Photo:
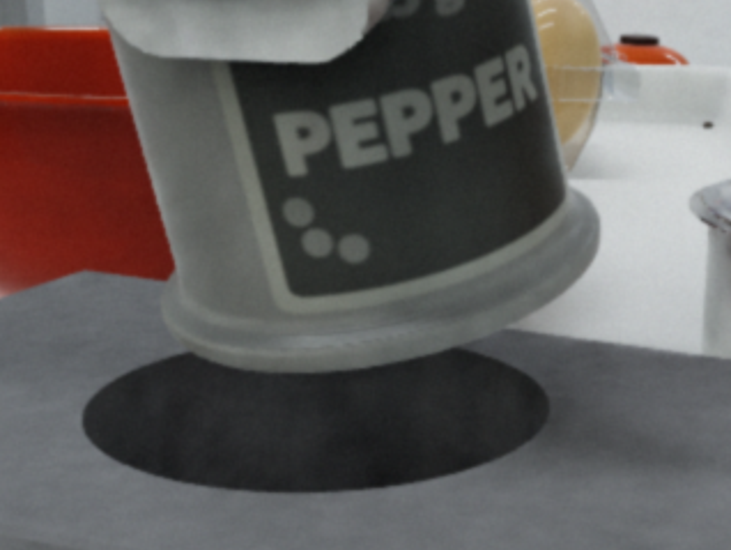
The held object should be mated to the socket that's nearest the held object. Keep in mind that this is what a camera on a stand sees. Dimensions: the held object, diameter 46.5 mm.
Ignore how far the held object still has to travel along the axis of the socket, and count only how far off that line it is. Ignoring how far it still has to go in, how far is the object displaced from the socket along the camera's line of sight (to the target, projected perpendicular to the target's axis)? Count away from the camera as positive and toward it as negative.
+3 mm
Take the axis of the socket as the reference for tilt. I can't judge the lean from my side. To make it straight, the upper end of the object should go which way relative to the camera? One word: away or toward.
away
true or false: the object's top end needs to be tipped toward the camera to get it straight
false
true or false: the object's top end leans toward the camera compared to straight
true
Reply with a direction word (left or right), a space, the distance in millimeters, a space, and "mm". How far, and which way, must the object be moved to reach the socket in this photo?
left 7 mm
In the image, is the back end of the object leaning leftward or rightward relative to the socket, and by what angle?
Leftward, 12.2°
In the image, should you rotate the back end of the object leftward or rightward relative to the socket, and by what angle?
Rightward, 12.2°
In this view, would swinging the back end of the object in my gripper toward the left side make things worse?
Yes
